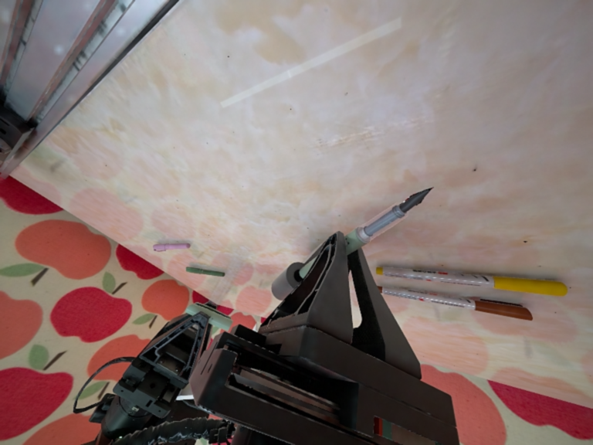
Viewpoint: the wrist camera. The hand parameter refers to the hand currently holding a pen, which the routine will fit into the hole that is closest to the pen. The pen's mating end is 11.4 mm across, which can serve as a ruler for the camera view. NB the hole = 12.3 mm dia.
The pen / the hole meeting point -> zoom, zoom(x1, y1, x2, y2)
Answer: zoom(250, 230, 350, 330)
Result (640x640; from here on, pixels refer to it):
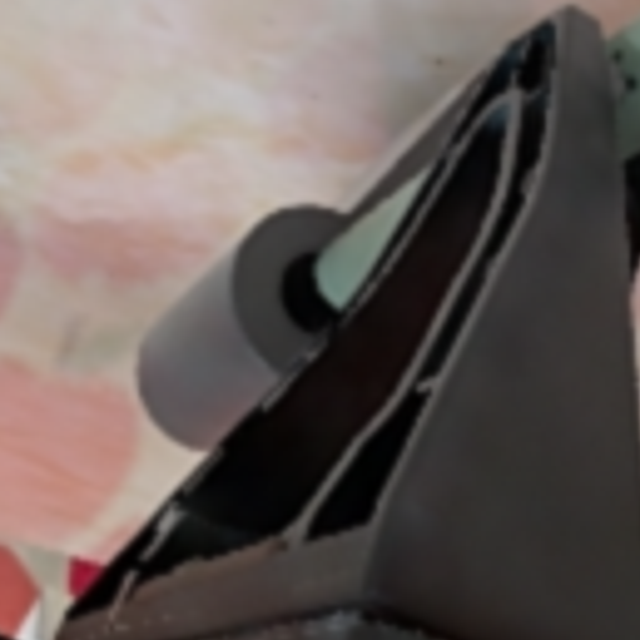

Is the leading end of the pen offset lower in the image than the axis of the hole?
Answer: no

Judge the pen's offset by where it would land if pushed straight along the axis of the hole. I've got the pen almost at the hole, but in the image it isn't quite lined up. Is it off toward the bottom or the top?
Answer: top

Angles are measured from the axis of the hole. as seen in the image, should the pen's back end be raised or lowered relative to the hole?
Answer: it should be lowered.

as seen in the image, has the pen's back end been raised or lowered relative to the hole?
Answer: it's been raised.

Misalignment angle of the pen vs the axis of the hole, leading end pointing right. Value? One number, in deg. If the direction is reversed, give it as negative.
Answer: -6
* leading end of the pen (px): [341, 279]
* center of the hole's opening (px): [319, 293]
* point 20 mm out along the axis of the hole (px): [375, 253]
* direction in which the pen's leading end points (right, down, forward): [-0.44, 0.50, 0.74]
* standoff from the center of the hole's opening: 1.7 mm
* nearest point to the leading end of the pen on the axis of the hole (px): [323, 290]
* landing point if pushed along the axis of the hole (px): [337, 282]
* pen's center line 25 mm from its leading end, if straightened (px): [415, 227]
